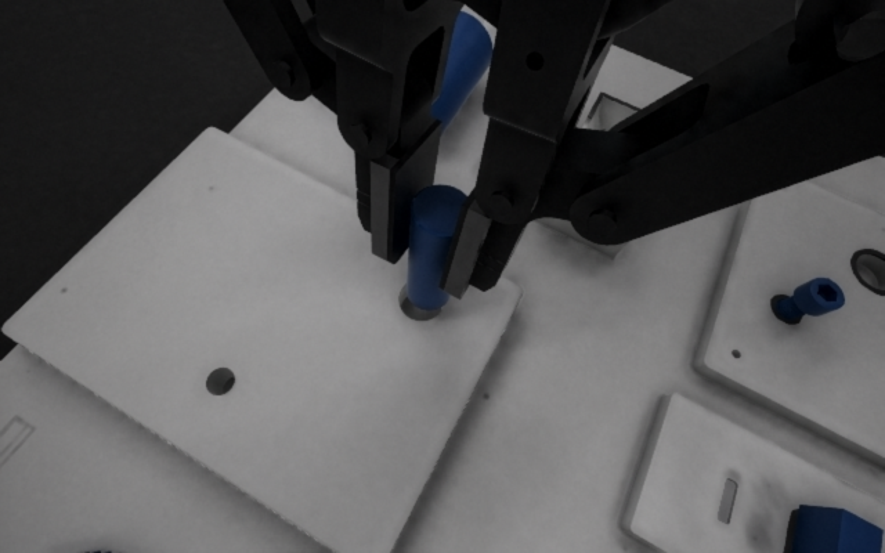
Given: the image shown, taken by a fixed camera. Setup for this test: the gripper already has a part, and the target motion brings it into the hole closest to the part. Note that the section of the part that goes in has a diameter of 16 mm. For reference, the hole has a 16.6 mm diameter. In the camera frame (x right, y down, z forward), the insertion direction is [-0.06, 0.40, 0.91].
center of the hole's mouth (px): (421, 299)
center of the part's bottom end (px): (428, 290)
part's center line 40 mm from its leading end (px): (438, 229)
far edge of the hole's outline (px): (423, 278)
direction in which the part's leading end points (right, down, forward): [-0.10, 0.44, 0.89]
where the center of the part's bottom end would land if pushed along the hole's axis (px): (427, 298)

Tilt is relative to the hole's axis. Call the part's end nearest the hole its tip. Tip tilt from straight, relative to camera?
2.9° toward the camera.

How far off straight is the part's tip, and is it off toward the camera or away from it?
2.9°, toward the camera

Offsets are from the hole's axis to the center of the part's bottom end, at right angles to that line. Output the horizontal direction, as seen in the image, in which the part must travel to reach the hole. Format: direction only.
left

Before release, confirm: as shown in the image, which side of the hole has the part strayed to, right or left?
Right
